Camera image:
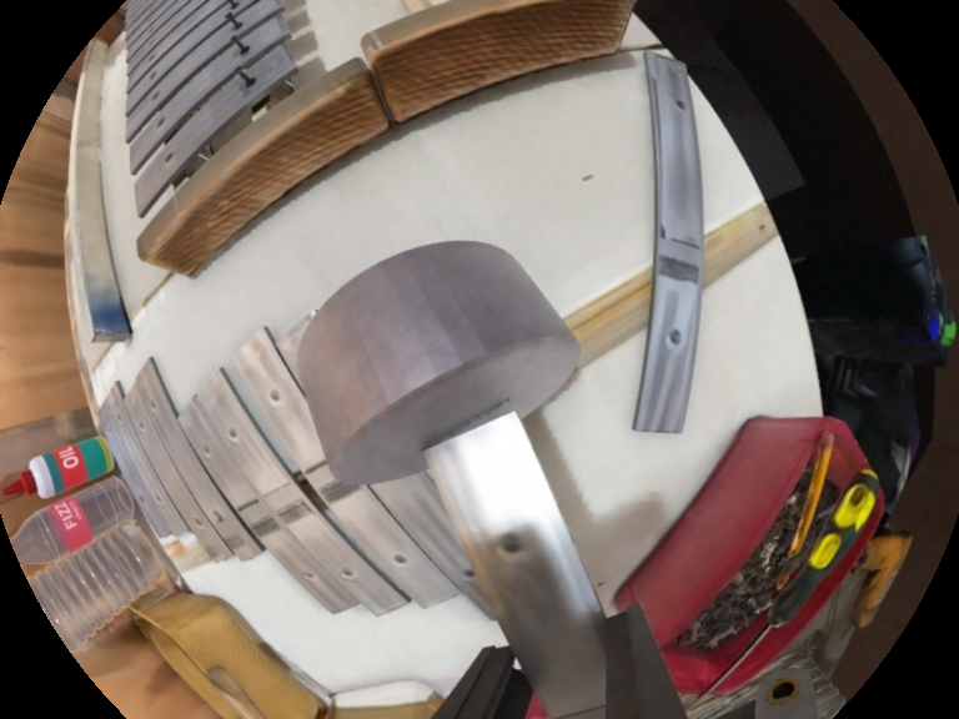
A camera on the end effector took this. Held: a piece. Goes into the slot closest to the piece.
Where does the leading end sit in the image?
[469, 432]

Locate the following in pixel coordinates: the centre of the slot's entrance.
[464, 426]

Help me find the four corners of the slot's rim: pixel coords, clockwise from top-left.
[417, 450], [508, 396], [511, 400], [425, 451]

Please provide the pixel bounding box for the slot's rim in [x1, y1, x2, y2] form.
[417, 396, 511, 451]

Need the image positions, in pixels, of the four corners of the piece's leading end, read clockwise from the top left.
[422, 451], [516, 410], [517, 411], [427, 450]

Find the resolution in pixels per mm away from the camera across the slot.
0.7

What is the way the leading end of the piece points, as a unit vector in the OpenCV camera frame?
[-0.38, -0.88, 0.29]

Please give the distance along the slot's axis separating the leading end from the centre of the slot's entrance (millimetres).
3.1

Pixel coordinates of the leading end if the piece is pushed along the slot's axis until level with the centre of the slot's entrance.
[465, 423]

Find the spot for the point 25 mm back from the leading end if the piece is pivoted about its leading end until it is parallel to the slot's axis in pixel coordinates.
[507, 501]

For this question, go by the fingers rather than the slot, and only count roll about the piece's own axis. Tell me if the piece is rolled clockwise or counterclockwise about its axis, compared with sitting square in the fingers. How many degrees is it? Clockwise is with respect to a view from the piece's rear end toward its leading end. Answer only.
5.2° clockwise

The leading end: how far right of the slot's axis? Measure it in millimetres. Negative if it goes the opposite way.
0.4

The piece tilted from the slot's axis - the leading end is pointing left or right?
Right

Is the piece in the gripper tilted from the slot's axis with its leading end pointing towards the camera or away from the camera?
Towards

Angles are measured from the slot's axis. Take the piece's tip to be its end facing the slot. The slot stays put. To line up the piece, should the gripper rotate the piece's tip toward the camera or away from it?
Rotate the tip 6.3° away from the camera.

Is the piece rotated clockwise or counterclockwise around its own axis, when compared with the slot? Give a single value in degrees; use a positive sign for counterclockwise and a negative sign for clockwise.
0.9

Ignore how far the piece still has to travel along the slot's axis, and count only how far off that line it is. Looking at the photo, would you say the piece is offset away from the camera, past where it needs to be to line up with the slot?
No
